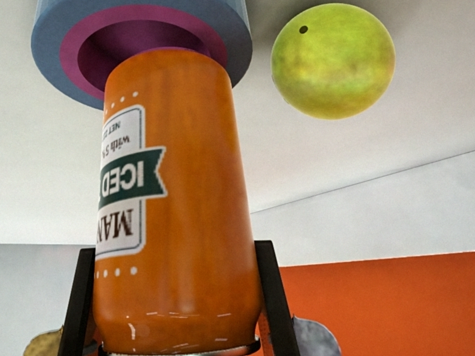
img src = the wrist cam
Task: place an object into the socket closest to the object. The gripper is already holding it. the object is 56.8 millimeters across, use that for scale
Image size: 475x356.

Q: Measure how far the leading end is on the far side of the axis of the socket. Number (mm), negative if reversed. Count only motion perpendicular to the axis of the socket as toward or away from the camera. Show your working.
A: Leading end at (168, 80), socket at (145, 68)
Gap along the axis ≈ 4.8 mm
Pushed straight in, it lands at (167, 72)
Its miss has a component of 4.4 px further from the camera
Scale that way ≈ 1.28 px/mm
Offset = 4.4 / 1.28 = 3.4 mm
Answer: 3.4

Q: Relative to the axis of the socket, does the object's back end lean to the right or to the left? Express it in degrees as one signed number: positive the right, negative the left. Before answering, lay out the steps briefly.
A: Leading end at (168, 80)
50 mm back along its center line: (172, 184)
If it were straight, that would be at (172, 185)
The difference has a component of 0.5 px to the right
At about 2.5 px/mm, that's 0.5 / 2.5 = 0.2 mm
Its back end leans asin(0.2 / 50) = 0° that way
Answer: 0

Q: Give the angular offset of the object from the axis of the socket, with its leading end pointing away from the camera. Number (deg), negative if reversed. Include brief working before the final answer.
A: Leading end at (168, 80)
50 mm back along its center line: (172, 184)
If it were straight, that would be at (172, 185)
The difference has a component of 0.5 px nearer to the camera
At about 0.69 px/mm, that's 0.5 / 0.69 = 0.7 mm
Its back end leans asin(0.7 / 50) = 1° that way, so its leading end points further from the camera
Answer: 1

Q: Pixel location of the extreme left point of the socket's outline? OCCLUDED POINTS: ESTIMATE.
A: (79, 68)

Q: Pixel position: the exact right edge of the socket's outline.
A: (210, 67)

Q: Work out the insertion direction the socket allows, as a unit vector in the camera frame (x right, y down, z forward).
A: [-0.04, -0.91, 0.42]

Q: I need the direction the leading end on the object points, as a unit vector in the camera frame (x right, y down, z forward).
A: [-0.05, -0.90, 0.43]

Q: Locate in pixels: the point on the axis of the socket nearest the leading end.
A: (145, 76)
